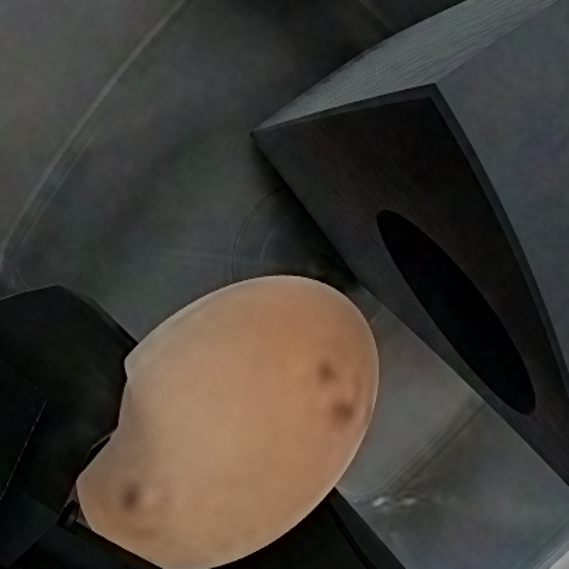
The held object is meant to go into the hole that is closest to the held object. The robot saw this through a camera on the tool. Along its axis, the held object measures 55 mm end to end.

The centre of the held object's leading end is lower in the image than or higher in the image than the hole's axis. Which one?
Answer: Higher
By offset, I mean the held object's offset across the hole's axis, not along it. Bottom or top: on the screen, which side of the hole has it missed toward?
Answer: top
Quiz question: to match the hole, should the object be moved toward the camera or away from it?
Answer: Toward it
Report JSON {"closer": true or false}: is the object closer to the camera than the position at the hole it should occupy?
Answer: {"closer": false}
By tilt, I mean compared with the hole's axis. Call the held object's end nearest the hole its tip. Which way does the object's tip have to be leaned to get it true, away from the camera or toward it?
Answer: Toward
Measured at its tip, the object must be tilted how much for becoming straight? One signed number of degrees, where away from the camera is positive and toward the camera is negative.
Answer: -5°
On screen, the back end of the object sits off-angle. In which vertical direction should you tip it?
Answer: Up
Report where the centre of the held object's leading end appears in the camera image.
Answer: (350, 302)
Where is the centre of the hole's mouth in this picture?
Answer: (454, 315)
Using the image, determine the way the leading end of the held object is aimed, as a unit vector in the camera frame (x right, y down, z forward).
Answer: [0.70, -0.72, 0.00]
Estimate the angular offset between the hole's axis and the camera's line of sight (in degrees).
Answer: 78
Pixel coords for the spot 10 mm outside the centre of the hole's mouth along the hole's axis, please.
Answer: (401, 358)
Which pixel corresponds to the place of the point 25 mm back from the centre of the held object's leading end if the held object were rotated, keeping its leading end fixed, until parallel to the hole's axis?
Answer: (222, 399)
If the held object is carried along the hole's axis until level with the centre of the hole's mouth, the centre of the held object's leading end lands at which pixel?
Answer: (406, 258)
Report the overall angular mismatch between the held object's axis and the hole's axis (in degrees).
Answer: 10
